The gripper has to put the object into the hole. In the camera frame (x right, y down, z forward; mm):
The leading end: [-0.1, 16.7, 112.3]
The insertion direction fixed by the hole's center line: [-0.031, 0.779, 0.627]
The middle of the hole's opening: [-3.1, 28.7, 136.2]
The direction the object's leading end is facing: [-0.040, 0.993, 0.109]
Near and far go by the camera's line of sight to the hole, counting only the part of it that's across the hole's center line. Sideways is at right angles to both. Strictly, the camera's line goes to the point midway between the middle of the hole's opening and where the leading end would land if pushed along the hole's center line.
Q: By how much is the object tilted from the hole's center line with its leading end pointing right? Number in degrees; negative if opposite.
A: 0
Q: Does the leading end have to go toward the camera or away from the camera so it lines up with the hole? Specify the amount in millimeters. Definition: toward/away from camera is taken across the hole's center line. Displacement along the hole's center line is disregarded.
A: Away, 11.1 mm
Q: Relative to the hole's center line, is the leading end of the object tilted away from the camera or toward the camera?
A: Toward
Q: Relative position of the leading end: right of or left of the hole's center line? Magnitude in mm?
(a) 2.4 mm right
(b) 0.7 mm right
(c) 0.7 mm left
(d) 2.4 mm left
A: a
